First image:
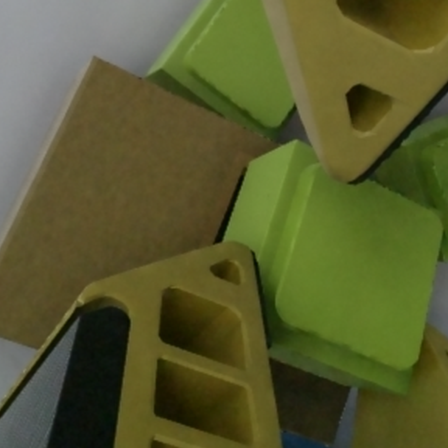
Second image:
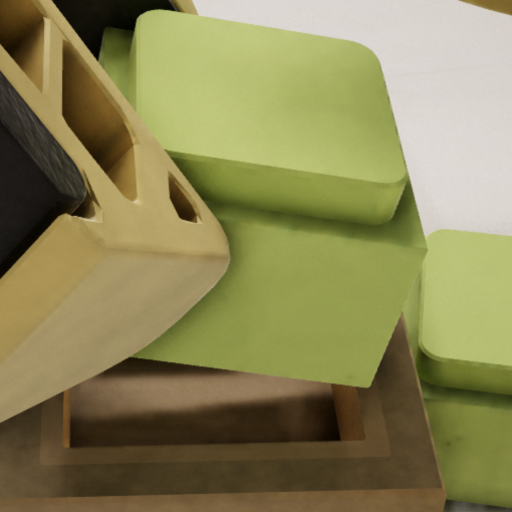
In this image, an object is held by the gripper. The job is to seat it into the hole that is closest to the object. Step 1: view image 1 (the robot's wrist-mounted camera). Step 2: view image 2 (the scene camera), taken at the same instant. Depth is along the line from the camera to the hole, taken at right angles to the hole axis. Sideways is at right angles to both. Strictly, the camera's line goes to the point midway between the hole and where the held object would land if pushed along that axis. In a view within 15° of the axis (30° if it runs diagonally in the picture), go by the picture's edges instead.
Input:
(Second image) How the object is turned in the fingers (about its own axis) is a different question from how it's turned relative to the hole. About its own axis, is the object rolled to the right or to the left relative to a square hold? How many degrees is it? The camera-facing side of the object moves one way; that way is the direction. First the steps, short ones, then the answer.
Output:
Across its leading end, its midline runs from (73, 250) to (351, 289)
Square in the fingers, that would run from (73, 252) to (351, 287)
So it's rolled about 1° to the left
=> 1° left
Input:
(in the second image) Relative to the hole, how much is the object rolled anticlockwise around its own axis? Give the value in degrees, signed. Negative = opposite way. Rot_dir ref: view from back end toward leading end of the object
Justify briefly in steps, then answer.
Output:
Across its leading end, its midline runs from (73, 250) to (351, 289)
Matched to the hole, that would run from (73, 252) to (351, 287)
So it's rolled about 1° clockwise
=> -1
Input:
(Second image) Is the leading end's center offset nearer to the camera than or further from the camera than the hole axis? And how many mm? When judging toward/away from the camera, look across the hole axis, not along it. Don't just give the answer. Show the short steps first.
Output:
The second image: leading end at (214, 270), hole at (205, 337)
The first image: leading end at (296, 270), hole at (283, 272)
Let g be the gap along the axis, d the offset away from the second image's camera, and s the offset to the right in the second image
s ≈ 0.7 mm
In the second image it looks 7.6 mm out along the axis: 0.72 g + 0.7 d = 7.6
In the first image it looks 2.2 mm out along the axis: 0.42 g - 0.9 d + 0.12 s = 2.2
Solving: g = 8.8 mm, d = 1.8 mm
=> 1.8 mm further
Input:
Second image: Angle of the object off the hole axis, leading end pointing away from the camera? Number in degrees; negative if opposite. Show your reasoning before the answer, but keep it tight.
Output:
If it were straight, the object would be seen about 49° from end-on
It's seen about 51° from end-on
Its back end leans 51 - 49 = 2° further from the camera, so its leading end points nearer to the camera
=> -2
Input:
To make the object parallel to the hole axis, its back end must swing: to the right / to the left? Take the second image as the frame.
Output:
Left
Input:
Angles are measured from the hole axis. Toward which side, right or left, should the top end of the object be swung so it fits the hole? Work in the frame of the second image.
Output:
left
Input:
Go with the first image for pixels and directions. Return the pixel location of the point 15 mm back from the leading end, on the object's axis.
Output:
(337, 265)
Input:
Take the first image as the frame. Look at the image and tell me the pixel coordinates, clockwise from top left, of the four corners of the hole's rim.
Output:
(243, 165), (374, 225), (323, 377), (180, 325)
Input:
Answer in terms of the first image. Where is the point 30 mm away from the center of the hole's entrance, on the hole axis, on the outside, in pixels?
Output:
(359, 298)
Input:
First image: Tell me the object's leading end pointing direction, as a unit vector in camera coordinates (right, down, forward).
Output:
[-0.42, 0.30, 0.86]
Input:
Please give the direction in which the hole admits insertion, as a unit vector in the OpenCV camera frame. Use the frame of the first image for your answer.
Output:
[-0.37, 0.12, 0.92]
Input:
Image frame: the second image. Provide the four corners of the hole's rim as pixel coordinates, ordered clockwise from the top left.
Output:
(67, 249), (328, 243), (366, 440), (62, 447)
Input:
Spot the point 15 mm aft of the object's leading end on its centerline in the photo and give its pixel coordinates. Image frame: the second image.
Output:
(246, 162)
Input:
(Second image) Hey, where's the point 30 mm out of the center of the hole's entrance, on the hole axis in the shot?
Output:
(213, 122)
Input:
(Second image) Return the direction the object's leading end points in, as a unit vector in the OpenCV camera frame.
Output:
[-0.18, 0.72, 0.67]
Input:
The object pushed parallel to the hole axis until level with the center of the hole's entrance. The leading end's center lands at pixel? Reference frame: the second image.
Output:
(212, 327)
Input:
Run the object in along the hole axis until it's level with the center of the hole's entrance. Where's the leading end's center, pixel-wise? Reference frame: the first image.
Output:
(278, 264)
